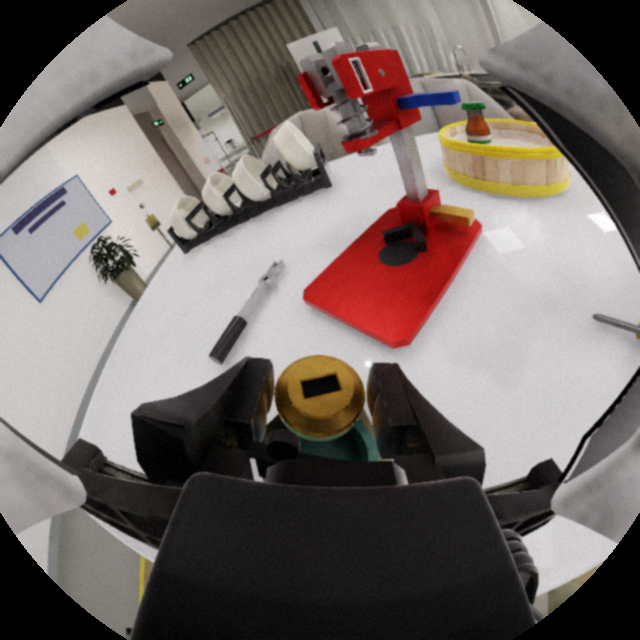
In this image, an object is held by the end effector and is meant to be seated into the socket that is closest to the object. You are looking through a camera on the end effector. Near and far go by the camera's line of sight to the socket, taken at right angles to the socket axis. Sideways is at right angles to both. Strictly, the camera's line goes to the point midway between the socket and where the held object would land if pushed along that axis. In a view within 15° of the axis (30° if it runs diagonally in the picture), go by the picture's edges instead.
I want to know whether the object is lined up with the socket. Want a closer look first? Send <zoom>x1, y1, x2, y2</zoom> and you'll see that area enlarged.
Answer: <zoom>180, 260, 470, 550</zoom>
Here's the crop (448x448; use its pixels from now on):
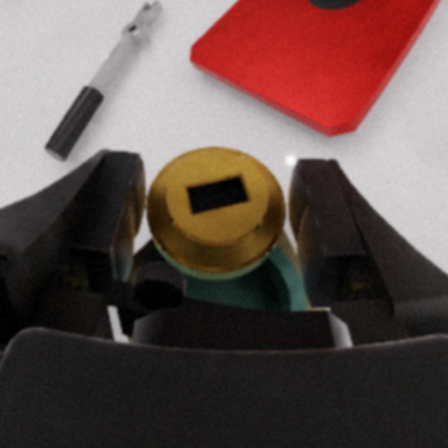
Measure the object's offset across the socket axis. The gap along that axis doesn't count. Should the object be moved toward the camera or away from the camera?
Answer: toward the camera
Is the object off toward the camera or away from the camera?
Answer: away from the camera
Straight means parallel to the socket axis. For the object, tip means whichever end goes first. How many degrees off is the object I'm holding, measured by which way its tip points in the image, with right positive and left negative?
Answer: 4°
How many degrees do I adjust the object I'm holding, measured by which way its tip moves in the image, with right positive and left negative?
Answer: -4°
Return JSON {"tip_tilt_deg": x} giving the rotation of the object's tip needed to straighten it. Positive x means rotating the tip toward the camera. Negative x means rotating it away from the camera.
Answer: {"tip_tilt_deg": 6}
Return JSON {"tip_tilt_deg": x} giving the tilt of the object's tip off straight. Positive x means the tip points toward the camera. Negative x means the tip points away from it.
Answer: {"tip_tilt_deg": -6}
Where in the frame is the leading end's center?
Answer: [215, 216]
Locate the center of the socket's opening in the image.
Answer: [221, 301]
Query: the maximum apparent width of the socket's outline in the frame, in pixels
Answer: 143
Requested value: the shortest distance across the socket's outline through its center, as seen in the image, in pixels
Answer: 131
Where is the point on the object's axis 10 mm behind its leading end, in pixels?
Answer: [216, 203]
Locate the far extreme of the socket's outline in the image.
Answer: [245, 243]
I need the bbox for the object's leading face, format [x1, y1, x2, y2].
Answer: [149, 160, 280, 280]
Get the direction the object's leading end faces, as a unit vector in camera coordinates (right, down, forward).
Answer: [-0.04, 0.65, 0.76]
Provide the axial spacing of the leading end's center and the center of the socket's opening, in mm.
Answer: 6.6
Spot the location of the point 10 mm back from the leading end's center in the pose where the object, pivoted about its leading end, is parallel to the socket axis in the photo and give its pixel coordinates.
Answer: [220, 201]
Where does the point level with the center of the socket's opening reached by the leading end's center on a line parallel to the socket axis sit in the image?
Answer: [212, 225]
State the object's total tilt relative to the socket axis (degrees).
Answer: 7
